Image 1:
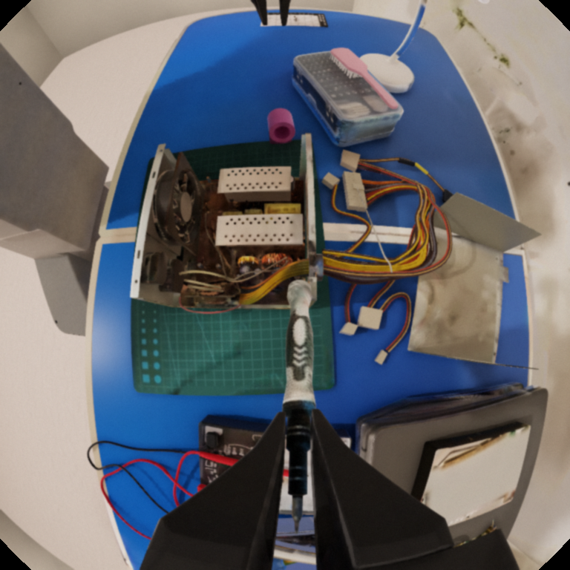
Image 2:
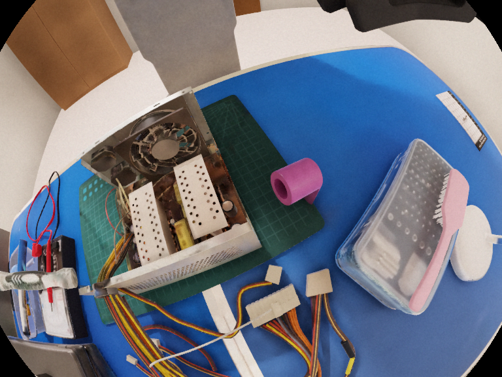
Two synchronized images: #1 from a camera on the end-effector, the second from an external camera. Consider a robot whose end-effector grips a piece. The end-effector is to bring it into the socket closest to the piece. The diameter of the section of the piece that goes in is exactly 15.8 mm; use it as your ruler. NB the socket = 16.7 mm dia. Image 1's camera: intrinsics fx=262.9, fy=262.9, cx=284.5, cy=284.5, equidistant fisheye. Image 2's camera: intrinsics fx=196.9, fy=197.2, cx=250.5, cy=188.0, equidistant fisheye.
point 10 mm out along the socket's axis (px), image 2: (269, 194)
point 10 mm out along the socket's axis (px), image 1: (283, 138)
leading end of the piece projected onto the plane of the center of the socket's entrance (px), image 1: (278, 131)
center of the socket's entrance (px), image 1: (282, 132)
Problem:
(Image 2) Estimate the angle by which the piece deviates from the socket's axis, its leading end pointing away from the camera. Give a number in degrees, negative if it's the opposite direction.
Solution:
20
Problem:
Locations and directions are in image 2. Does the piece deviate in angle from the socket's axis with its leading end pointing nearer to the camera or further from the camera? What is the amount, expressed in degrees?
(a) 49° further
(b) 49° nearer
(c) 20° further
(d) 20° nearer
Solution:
c
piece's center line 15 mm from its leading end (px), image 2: (58, 278)
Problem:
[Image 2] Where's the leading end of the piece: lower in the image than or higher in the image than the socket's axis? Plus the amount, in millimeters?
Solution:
4.5 mm higher
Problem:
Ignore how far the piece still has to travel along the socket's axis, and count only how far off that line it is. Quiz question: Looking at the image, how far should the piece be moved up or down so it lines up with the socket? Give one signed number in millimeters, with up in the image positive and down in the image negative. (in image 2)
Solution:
-4.5 mm
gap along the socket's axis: 172.2 mm
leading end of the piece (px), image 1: (299, 287)
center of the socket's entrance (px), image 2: (280, 189)
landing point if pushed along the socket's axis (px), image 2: (278, 183)
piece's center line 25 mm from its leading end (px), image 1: (299, 317)
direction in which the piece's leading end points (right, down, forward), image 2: [0.81, -0.08, 0.58]
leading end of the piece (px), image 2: (74, 277)
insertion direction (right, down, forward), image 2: [0.87, -0.40, 0.30]
